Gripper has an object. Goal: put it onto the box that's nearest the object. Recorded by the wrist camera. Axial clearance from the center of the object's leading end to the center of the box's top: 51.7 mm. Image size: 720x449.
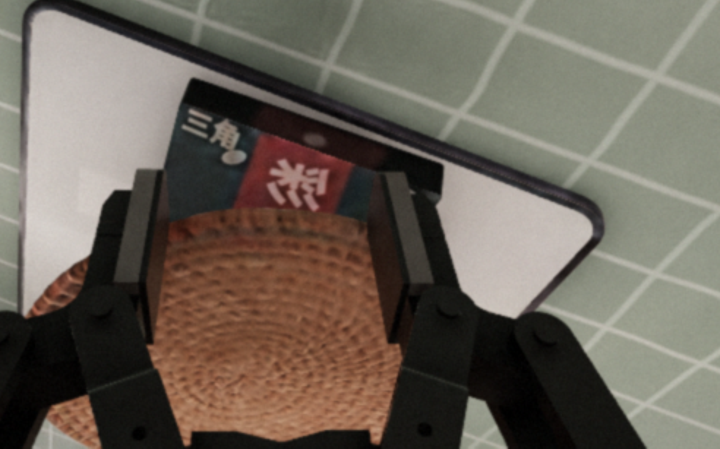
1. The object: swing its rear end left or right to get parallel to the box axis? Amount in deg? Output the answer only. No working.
17° left

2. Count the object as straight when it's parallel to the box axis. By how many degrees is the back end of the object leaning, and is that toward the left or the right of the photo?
17°, toward the right.

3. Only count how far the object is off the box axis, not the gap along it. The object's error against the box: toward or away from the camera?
Toward

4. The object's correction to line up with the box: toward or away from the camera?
Away

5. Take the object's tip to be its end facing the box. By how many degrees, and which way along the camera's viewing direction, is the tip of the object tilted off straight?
4° away from the camera

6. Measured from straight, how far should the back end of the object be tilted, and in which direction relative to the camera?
4°, away from the camera

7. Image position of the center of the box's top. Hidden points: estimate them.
[257, 262]

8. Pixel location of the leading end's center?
[254, 365]

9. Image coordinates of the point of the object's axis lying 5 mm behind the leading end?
[254, 378]

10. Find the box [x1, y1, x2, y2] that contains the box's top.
[123, 89, 443, 383]

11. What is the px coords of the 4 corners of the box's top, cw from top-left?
[183, 89], [443, 199], [308, 383], [123, 307]

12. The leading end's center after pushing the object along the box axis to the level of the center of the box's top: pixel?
[291, 250]
